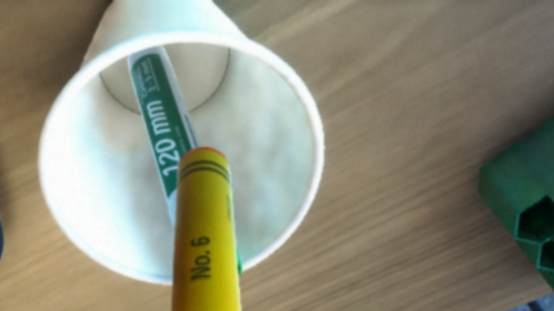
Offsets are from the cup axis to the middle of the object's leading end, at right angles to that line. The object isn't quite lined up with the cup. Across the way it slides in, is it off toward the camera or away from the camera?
toward
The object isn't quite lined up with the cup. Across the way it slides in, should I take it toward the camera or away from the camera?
away
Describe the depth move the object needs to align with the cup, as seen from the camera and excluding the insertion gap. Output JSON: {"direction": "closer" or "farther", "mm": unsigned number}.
{"direction": "farther", "mm": 2.5}
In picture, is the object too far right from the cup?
Yes
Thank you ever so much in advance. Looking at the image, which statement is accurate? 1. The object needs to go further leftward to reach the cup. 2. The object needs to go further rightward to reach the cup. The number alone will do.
1
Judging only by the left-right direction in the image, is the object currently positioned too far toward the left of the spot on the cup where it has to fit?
No
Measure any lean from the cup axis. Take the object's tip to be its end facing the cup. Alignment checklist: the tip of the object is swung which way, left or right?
right
